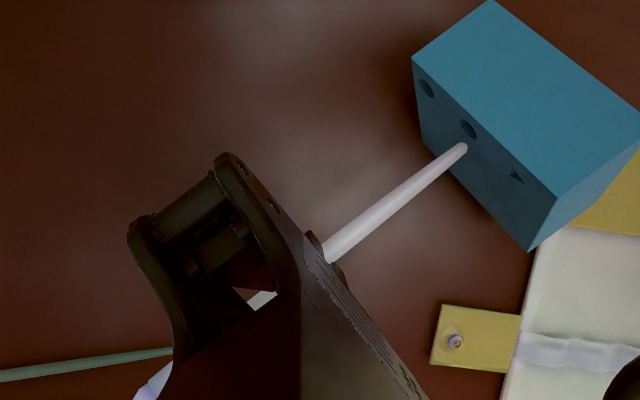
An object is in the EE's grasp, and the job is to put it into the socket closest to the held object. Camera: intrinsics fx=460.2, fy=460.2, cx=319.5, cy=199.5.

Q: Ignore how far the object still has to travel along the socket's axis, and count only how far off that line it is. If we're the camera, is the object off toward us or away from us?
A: away from us
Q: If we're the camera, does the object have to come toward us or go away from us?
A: toward us
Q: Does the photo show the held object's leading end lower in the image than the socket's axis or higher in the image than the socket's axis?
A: Lower
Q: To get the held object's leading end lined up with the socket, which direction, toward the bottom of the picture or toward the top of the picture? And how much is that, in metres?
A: Up, 0.0039 m
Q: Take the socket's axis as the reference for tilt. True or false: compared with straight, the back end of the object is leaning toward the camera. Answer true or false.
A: true
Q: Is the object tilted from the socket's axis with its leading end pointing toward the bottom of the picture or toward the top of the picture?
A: Up
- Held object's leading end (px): [465, 145]
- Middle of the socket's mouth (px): [468, 129]
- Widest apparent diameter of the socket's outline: 25 px
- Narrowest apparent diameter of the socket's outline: 9 px
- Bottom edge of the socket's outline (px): [476, 139]
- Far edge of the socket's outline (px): [465, 132]
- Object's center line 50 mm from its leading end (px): [357, 230]
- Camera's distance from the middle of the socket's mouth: 17.1 cm
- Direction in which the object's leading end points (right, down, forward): [0.79, -0.61, 0.08]
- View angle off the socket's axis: 71°
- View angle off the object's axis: 68°
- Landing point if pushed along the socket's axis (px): [470, 141]
